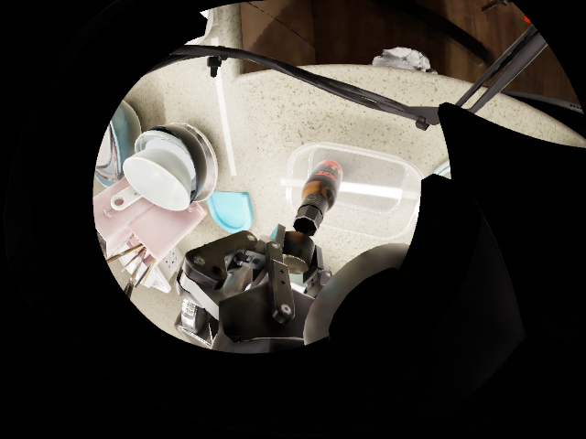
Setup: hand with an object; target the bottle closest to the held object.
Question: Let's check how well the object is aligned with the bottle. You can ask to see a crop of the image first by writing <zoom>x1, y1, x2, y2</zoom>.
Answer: <zoom>250, 180, 350, 280</zoom>
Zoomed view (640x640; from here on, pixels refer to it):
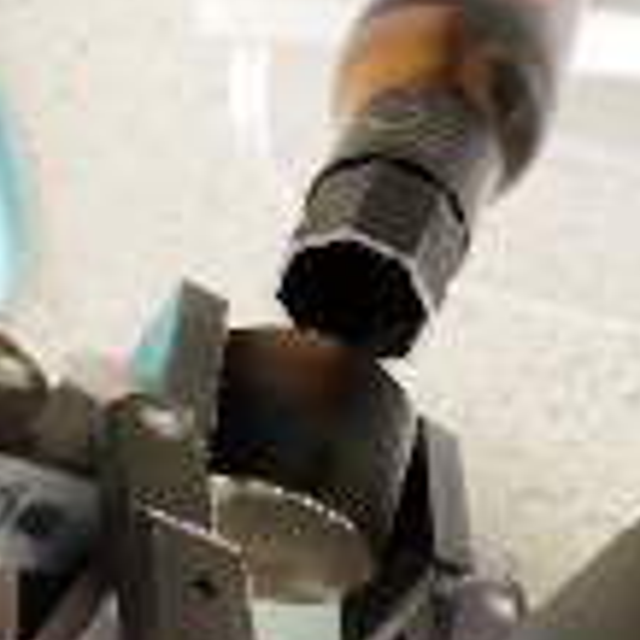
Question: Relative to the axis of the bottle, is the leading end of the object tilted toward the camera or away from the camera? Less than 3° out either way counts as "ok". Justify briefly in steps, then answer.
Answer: If it were straight, the object would be seen about 44° from end-on
It's seen about 56° from end-on
Its back end leans 56 - 44 = 12° away from the camera, so its leading end points toward the camera
So: Toward
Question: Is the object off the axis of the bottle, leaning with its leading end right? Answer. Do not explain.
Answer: No
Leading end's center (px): (300,399)
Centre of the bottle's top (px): (350,304)
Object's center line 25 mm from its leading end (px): (252,546)
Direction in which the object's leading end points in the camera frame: [0.27, -0.72, 0.64]
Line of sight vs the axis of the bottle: 39°
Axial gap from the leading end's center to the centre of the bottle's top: 27.1 mm
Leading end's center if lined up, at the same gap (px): (300,412)
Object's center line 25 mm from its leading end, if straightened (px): (243,519)
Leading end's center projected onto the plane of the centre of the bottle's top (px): (351,292)
